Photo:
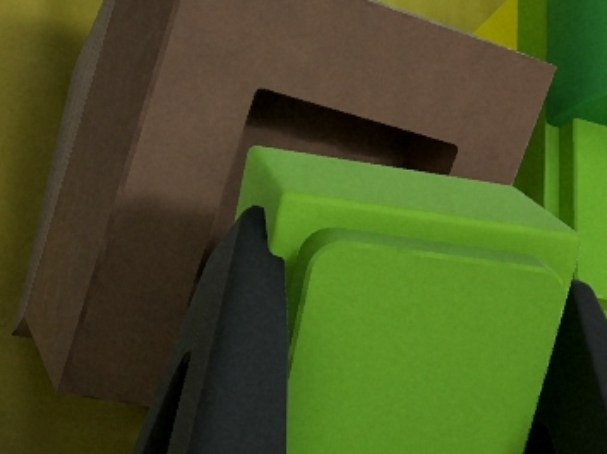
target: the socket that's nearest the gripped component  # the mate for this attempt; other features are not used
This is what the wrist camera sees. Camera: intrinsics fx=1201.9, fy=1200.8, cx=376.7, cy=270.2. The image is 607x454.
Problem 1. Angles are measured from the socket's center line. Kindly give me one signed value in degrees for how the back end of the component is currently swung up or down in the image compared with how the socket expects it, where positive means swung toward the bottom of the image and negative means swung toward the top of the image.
-2°
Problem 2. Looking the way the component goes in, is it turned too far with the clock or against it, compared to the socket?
Against it
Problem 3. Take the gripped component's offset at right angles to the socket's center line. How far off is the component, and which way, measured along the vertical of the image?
3.0 mm toward the top
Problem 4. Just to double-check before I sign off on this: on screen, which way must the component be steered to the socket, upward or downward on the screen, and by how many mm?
Downward, 3.0 mm
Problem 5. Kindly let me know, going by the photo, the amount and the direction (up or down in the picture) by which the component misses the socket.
Up, 3.0 mm
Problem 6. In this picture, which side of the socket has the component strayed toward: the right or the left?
It has strayed toward the left.
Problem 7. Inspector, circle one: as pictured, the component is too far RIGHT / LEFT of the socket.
Left
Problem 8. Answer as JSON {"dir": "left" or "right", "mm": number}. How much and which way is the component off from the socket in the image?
{"dir": "left", "mm": 8.4}
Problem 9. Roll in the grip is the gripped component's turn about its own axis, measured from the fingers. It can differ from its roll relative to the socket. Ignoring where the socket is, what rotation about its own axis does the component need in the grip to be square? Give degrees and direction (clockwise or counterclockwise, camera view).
6° clockwise
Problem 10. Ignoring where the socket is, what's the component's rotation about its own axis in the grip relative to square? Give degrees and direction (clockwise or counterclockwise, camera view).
6° counterclockwise
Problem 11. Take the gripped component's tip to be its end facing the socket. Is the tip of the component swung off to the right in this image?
Yes.
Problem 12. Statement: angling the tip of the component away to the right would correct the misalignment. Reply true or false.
false
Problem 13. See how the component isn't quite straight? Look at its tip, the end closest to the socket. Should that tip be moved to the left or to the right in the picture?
Left
